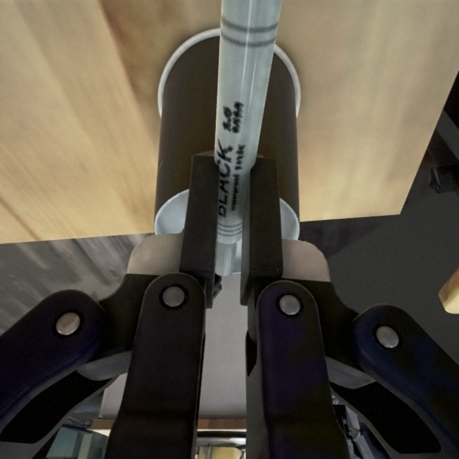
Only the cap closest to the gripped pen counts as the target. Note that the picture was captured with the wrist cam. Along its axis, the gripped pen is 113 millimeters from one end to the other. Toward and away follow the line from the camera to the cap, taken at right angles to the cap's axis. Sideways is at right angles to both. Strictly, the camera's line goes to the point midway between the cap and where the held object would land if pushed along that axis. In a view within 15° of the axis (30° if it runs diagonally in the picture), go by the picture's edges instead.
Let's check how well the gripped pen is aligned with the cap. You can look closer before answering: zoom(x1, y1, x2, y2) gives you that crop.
zoom(180, 210, 280, 310)
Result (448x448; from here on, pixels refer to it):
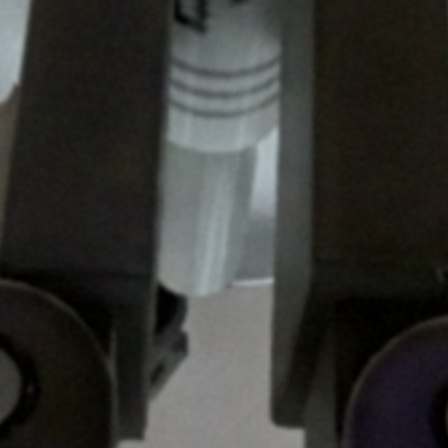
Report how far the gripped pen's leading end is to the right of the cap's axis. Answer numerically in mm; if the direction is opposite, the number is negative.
3.1
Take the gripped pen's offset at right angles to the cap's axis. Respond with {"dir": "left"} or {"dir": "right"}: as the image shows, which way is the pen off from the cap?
{"dir": "right"}
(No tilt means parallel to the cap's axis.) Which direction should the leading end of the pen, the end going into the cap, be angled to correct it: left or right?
left
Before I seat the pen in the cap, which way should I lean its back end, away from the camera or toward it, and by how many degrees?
Away from the camera, by 12 degrees.
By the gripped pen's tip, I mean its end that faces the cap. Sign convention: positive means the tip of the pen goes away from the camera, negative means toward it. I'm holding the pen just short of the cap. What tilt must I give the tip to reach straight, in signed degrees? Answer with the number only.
-12
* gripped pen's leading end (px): (194, 255)
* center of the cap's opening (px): (130, 292)
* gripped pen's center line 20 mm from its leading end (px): (207, 137)
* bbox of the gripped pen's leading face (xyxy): [147, 215, 241, 296]
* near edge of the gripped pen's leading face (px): (172, 291)
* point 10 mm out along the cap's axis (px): (164, 241)
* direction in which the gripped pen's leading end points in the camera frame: [-0.07, 0.59, 0.80]
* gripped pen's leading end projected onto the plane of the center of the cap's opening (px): (154, 312)
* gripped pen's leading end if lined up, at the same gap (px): (169, 234)
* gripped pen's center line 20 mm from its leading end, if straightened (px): (279, 134)
